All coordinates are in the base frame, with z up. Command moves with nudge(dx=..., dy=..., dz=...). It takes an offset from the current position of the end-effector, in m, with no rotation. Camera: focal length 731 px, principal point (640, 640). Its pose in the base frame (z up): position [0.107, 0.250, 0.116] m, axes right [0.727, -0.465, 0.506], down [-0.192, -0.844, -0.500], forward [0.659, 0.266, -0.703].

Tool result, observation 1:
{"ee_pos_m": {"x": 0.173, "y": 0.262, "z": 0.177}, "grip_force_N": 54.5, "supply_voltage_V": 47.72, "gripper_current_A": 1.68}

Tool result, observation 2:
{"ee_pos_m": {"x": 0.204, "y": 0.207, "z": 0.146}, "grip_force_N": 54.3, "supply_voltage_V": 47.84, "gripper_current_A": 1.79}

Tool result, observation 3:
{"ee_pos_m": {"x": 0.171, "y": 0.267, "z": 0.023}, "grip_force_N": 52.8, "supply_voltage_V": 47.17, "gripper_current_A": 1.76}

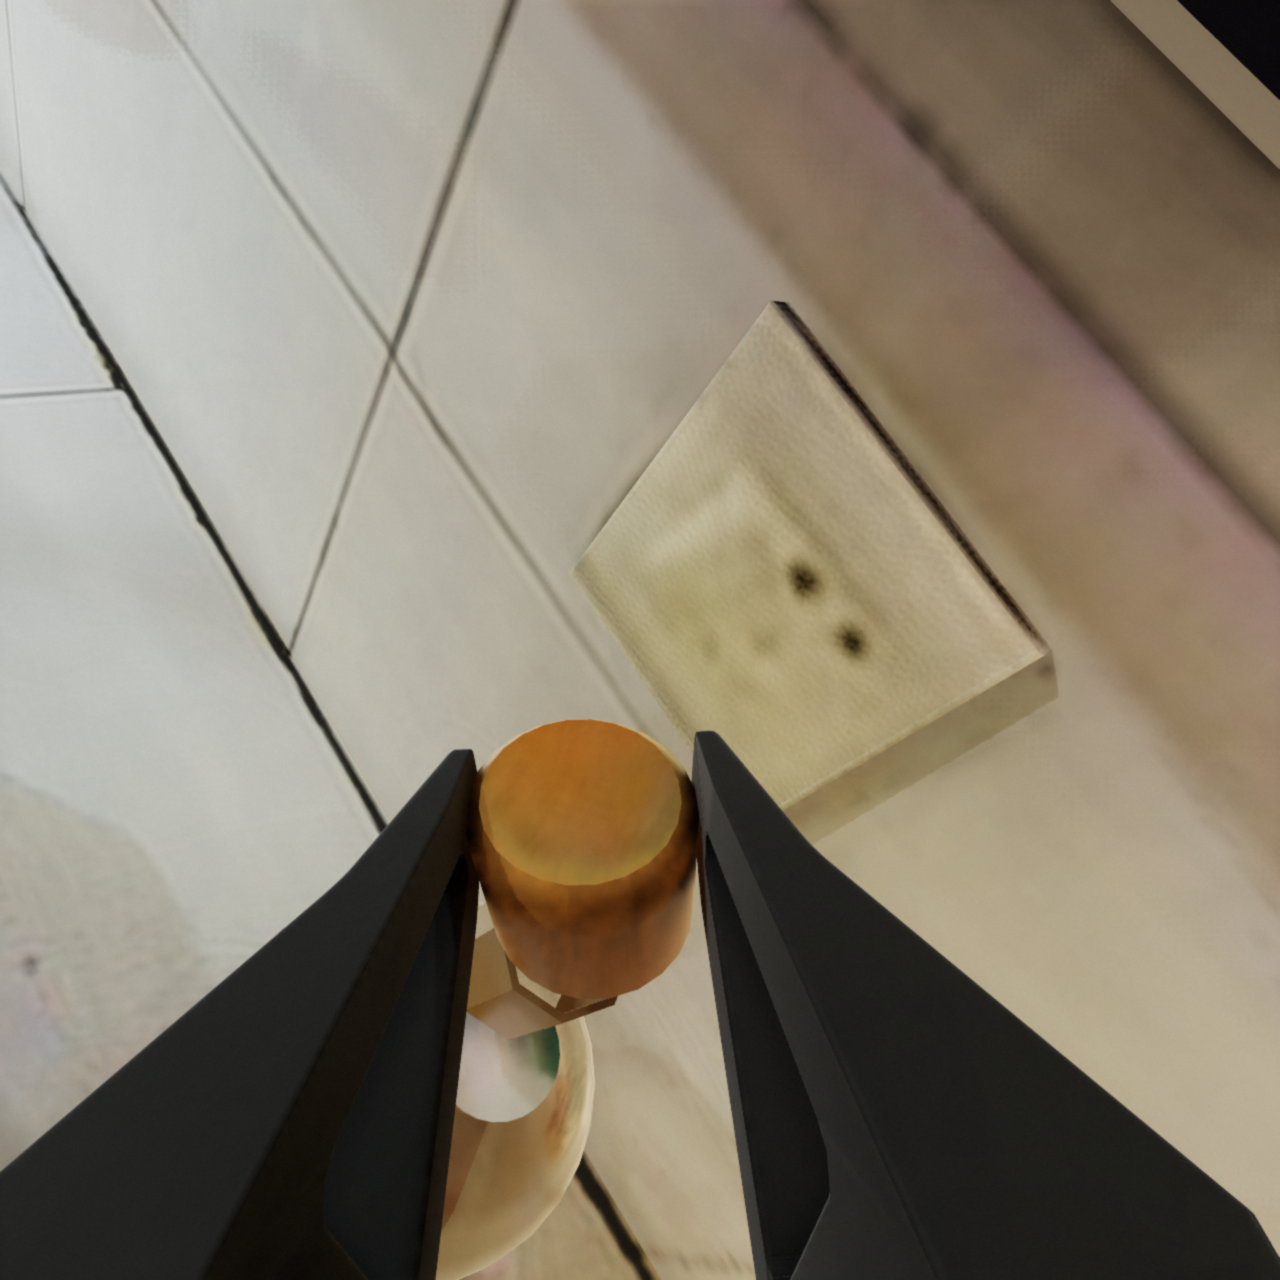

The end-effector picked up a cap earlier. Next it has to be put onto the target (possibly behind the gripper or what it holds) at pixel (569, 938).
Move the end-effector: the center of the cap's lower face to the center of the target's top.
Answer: nudge(dx=0.003, dy=-0.005, dz=-0.020)
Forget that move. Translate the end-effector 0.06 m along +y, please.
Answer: nudge(dx=0.000, dy=0.060, dz=0.000)
